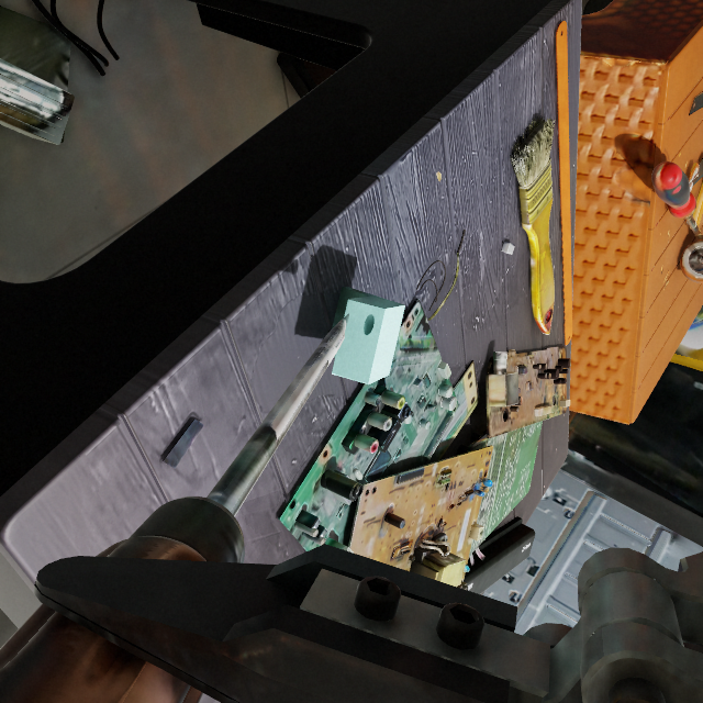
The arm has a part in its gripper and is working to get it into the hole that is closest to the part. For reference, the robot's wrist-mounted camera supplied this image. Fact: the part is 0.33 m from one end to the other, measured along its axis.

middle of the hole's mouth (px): (368, 324)
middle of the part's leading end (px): (347, 319)
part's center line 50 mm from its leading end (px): (330, 344)
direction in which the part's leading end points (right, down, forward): [0.13, -0.23, 0.97]
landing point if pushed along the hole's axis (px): (355, 318)
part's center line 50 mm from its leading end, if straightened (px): (306, 327)

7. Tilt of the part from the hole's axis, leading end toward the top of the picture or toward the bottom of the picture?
up

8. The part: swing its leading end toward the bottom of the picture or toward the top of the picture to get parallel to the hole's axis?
down

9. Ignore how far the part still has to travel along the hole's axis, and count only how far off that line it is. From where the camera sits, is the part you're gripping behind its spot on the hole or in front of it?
Behind

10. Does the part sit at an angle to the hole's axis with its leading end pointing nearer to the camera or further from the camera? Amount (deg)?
further, 9°

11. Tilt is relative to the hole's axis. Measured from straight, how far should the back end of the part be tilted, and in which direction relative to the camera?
9°, away from the camera
